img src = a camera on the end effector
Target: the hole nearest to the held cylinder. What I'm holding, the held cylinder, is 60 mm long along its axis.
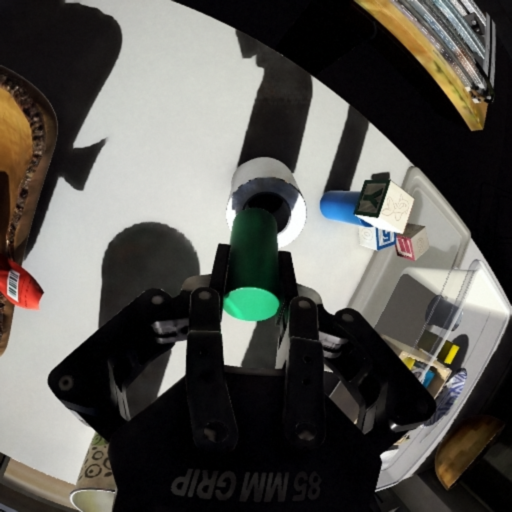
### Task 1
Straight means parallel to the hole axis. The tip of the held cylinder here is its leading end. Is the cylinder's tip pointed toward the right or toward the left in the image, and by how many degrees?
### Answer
Toward the right, 3°
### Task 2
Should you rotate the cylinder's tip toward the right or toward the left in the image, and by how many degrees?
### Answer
Toward the left, 3°
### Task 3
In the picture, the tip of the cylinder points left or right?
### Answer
right
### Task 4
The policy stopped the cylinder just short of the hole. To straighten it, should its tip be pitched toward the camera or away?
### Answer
Its tip should be pitched away from the camera.
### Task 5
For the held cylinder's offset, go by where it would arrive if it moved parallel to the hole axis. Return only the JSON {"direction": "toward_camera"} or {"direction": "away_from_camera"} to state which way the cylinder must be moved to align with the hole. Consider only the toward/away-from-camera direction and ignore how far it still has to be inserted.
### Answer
{"direction": "toward_camera"}
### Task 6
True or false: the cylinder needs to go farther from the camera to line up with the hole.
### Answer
False
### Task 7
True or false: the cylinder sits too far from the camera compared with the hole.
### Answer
True
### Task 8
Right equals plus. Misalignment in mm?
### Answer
-8 mm
